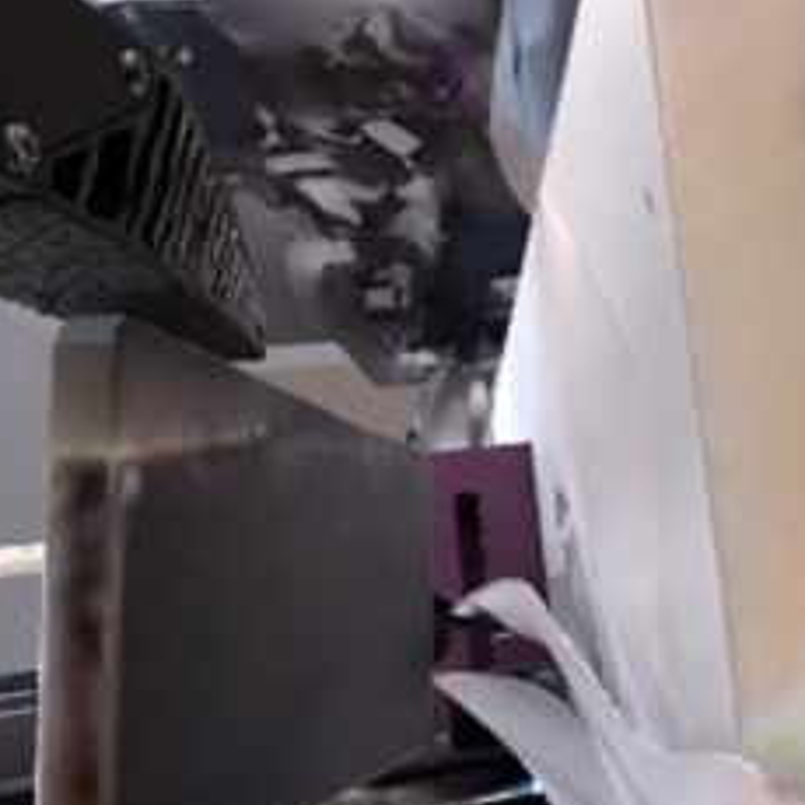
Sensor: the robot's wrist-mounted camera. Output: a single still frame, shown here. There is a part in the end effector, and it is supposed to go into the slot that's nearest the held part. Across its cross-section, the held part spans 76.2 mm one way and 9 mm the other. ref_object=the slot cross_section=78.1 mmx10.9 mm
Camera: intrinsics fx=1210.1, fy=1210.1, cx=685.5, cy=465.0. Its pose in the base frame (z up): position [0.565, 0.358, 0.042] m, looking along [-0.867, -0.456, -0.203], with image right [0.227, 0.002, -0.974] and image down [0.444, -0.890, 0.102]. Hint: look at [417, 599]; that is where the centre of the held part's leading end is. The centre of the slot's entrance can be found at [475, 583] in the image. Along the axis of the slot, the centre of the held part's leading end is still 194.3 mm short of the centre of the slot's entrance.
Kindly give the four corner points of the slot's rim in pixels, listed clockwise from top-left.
[452, 492], [478, 489], [498, 674], [471, 677]
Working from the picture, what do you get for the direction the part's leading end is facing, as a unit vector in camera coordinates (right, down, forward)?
[0.03, 0.10, 0.99]
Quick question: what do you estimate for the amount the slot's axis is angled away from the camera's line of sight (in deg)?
1
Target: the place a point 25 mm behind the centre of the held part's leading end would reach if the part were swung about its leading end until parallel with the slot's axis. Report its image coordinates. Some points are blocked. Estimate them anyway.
[414, 599]
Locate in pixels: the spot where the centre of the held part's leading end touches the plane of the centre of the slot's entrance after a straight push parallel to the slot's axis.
[428, 599]
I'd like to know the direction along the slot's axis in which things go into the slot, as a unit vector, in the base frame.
[-0.84, -0.54, 0.00]
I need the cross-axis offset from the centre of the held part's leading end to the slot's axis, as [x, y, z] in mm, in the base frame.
[-2.3, 3.6, -19.8]
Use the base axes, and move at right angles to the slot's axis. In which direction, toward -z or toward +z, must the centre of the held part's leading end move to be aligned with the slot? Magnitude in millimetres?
19.8 mm -z
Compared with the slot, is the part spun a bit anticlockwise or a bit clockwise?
clockwise
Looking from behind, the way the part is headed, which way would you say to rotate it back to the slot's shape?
Counterclockwise.
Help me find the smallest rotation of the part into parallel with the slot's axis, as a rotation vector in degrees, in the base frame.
[-7, 11, -1]
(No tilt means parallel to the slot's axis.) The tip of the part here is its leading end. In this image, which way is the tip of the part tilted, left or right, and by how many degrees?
Right, 13 degrees
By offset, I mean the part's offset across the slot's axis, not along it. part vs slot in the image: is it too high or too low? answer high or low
low
